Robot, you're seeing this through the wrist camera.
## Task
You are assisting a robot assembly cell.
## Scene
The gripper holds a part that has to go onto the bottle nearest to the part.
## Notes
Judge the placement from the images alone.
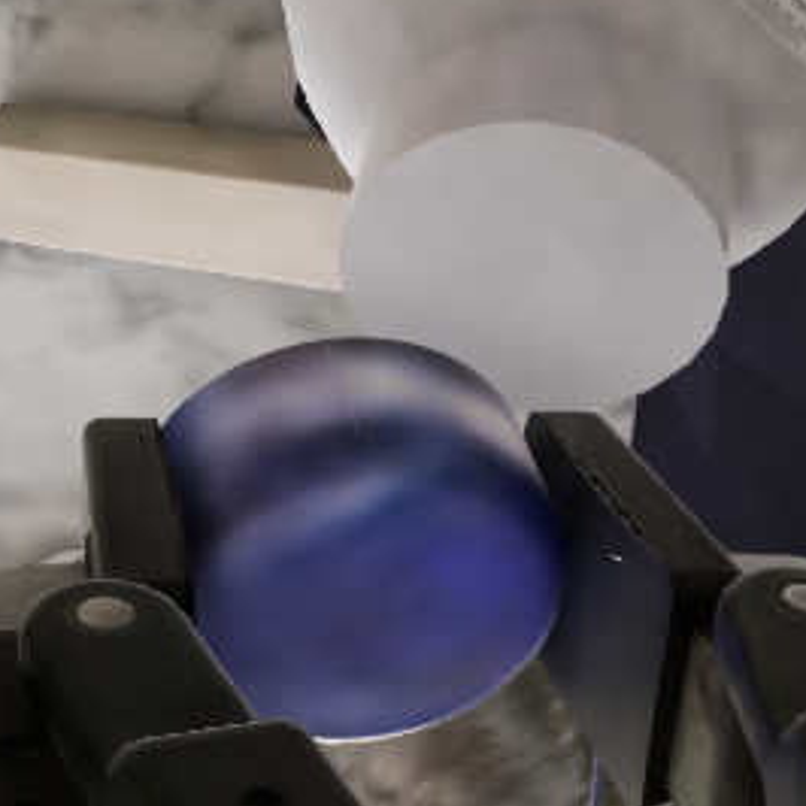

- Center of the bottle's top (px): (522,278)
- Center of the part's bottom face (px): (327,492)
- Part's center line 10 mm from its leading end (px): (344,564)
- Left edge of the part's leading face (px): (130,488)
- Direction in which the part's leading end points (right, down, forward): [-0.01, -0.62, 0.79]
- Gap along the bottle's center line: 16.5 mm
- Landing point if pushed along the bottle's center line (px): (358,379)
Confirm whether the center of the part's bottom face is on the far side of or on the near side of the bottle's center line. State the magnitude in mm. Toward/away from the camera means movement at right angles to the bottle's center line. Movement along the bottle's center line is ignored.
18.0 mm to the far side
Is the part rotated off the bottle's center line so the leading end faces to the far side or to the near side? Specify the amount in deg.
7.2 degrees to the far side
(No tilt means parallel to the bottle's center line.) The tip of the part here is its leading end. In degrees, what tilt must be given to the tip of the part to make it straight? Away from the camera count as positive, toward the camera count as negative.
-7.2°
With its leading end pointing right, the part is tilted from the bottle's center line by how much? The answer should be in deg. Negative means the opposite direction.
-19.2
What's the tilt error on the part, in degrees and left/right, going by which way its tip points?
19.2° left
